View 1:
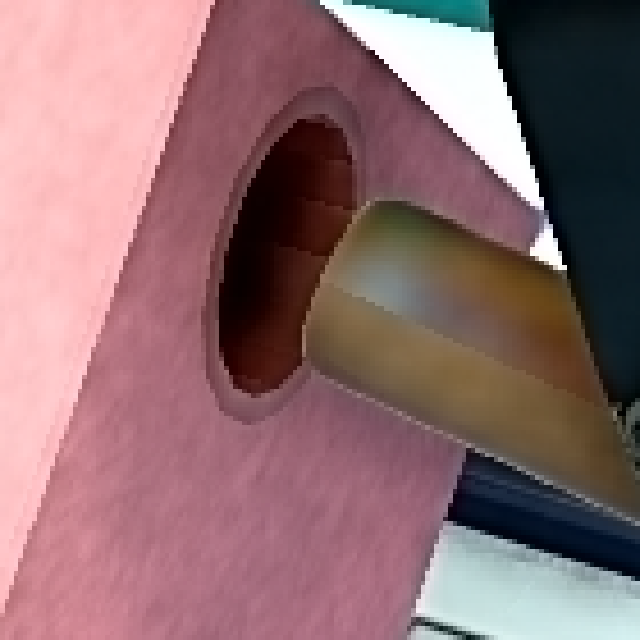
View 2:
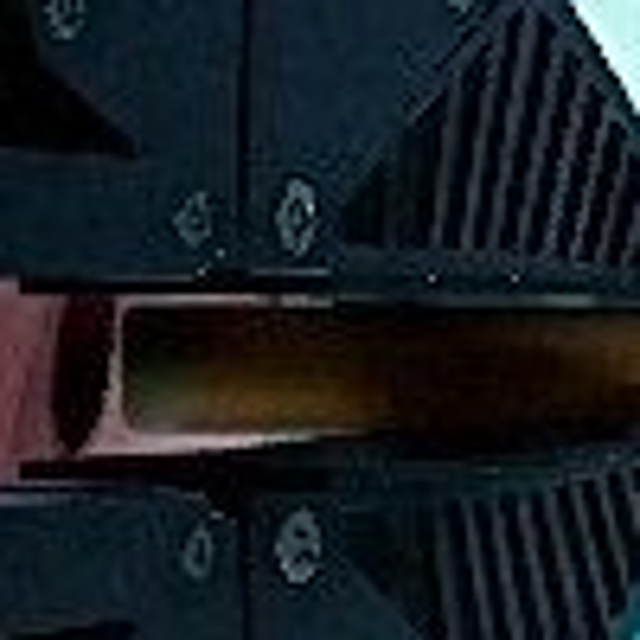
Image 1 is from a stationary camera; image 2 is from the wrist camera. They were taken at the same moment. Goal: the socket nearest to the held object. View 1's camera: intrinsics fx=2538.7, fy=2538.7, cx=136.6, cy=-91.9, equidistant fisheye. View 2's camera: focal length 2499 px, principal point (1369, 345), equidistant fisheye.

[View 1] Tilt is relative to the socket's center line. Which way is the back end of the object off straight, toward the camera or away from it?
Away from the camera, by 12°.

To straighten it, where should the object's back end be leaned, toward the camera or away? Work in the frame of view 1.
It should be leaned toward the camera.

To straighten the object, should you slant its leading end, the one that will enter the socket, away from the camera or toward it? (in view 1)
away

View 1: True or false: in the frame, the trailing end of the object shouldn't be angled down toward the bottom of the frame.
True

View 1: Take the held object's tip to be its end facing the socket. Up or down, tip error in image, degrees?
Up 10°

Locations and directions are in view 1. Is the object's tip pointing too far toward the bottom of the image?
No
